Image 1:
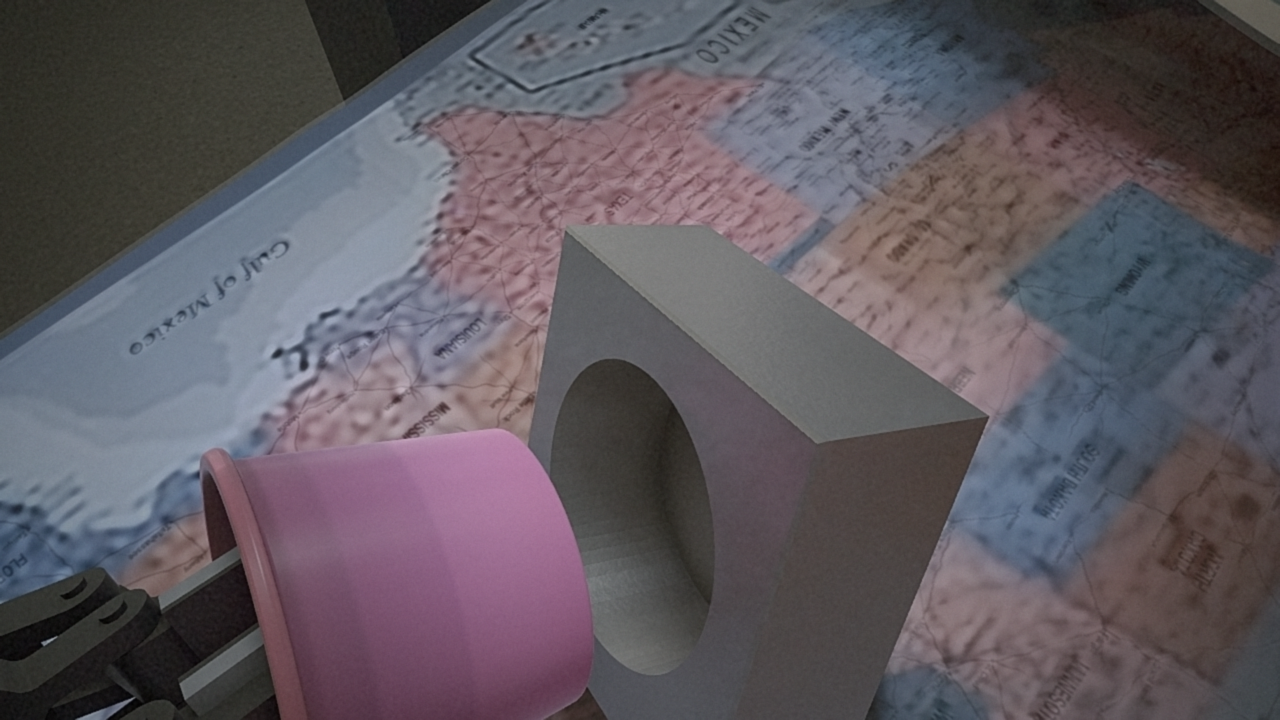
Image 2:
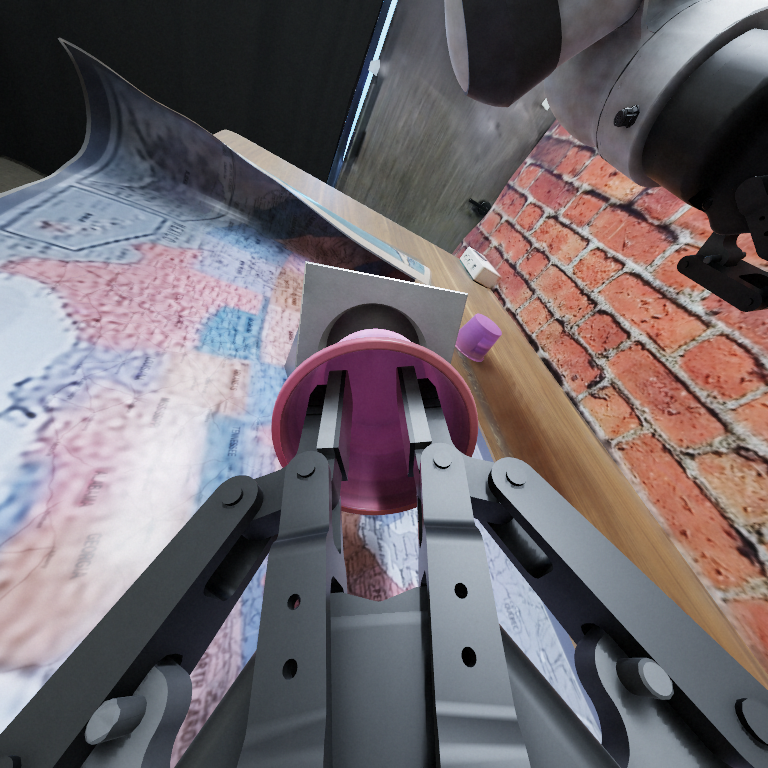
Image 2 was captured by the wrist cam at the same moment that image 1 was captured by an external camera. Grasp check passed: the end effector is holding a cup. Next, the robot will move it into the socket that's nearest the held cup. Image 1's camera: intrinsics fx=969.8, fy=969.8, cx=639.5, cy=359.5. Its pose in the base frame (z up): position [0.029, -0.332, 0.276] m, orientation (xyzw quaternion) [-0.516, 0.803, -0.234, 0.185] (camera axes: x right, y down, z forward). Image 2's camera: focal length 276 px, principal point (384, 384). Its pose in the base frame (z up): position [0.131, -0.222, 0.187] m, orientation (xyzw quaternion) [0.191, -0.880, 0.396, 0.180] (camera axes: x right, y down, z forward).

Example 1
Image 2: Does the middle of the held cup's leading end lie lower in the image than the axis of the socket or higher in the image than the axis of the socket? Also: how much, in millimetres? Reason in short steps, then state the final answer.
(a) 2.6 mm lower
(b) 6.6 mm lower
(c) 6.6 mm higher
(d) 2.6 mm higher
Leading end at (375, 381), socket at (373, 361)
Gap along the axis ≈ 21.8 mm
Pushed straight in, it lands at (375, 371)
Its miss has a component of 10.8 px down in the image
Scale that way ≈ 1.64 px/mm
Offset = 10.8 / 1.64 = 6.6 mm
Answer: b
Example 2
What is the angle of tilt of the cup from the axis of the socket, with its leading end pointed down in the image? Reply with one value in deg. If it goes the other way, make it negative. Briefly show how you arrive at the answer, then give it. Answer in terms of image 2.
Leading end at (375, 381)
50 mm back along its center line: (376, 435)
If it were straight, that would be at (375, 419)
The difference has a component of 16.2 px down in the image
At about 2.6 px/mm, that's 16.2 / 2.6 = 6.2 mm
Its tail end leans asin(6.2 / 50) = 7° that way, so its leading end points up in the image
Answer: -7
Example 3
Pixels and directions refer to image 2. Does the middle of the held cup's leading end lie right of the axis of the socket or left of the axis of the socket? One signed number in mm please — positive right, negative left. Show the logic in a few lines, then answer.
Leading end at (375, 381), socket at (373, 361)
Gap along the axis ≈ 21.8 mm
Pushed straight in, it lands at (375, 371)
Its miss has a component of 1.9 px right
Scale that way ≈ 1.68 px/mm
Offset = 1.9 / 1.68 = 1.1 mm
Answer: 1.1
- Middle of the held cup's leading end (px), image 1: (527, 564)
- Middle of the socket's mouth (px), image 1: (621, 514)
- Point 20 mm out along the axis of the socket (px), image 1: (535, 530)
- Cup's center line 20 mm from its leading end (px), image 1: (430, 595)
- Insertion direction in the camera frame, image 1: [0.85, -0.07, 0.53]
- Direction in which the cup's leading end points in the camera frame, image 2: [-0.03, -0.39, 0.92]
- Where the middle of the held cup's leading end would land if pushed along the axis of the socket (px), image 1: (620, 545)
